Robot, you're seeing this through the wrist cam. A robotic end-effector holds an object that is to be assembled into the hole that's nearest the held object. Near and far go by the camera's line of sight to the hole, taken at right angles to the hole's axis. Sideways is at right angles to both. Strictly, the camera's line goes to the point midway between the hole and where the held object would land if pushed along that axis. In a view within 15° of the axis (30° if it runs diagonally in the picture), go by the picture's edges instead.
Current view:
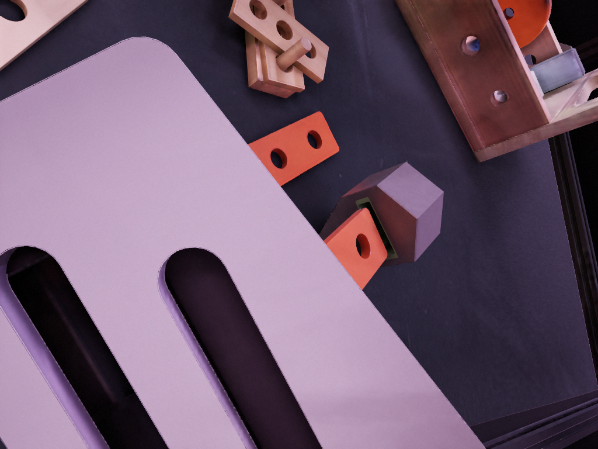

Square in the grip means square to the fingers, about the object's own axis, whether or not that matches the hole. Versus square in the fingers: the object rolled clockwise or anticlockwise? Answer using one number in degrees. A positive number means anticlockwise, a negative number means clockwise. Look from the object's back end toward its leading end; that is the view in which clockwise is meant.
-2

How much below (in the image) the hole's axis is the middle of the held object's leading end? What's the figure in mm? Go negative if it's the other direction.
-0.1

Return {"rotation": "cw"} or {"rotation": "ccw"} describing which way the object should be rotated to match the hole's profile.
{"rotation": "ccw"}
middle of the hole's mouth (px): (376, 229)

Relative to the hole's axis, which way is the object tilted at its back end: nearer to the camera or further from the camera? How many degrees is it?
8° nearer

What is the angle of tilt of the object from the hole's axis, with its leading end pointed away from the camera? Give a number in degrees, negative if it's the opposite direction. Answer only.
+8

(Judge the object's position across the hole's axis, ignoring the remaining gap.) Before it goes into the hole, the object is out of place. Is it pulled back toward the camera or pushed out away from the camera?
Pulled back

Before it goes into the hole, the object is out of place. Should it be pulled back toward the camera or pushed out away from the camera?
Pushed out
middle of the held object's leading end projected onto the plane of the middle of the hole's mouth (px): (378, 227)
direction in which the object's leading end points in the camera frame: [0.51, -0.40, 0.76]
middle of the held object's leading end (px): (373, 231)
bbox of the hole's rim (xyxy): [357, 201, 395, 255]
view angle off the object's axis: 34°
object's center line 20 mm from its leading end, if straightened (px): (353, 250)
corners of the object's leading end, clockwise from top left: (358, 209), (367, 206), (388, 254), (379, 256)
